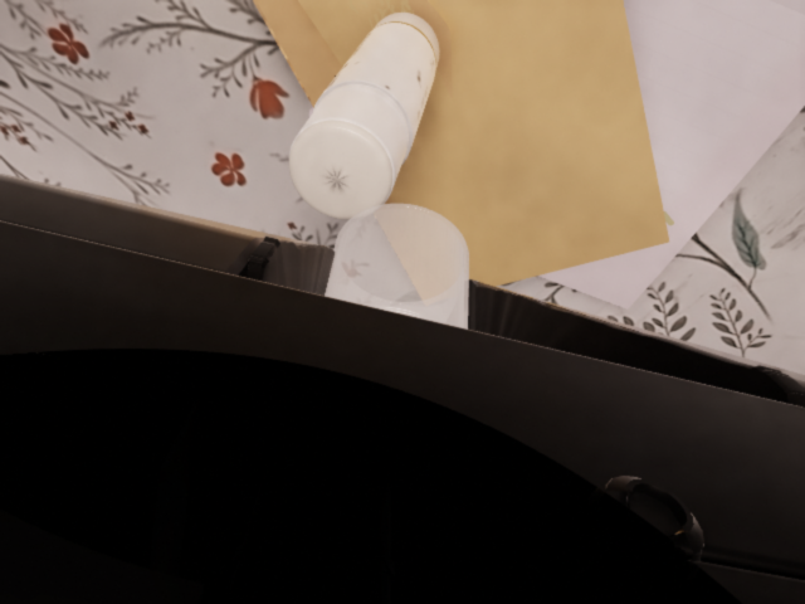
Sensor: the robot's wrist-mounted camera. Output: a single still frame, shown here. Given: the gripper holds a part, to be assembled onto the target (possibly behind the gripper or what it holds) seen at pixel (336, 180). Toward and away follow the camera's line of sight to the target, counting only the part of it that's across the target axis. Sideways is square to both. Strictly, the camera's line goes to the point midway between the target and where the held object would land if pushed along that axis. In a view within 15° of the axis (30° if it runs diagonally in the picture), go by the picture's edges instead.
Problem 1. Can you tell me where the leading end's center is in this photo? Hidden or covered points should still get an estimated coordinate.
(401, 258)

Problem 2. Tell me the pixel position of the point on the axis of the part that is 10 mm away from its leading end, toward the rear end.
(397, 294)

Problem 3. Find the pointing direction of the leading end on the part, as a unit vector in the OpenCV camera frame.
[0.08, -0.73, 0.68]

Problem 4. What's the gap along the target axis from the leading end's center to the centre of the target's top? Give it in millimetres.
15.5 mm

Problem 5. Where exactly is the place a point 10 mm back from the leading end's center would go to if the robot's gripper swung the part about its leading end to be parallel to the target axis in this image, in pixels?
(392, 290)

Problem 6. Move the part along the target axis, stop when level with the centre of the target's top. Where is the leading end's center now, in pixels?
(412, 215)

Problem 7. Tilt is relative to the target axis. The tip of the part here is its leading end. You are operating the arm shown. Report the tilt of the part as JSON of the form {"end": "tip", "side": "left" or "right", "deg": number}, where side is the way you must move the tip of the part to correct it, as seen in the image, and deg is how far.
{"end": "tip", "side": "right", "deg": 6}

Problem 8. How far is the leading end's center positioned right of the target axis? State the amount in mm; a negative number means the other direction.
17.7

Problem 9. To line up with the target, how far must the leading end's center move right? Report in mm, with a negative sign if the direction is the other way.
-17.7

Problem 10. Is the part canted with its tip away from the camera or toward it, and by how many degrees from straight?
Tip toward the camera, 4°

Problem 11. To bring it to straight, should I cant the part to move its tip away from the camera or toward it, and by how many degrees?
Tip away from the camera, 4°

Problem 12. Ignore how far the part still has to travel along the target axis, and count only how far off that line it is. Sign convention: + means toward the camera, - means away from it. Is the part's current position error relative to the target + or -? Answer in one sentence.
The error is -.
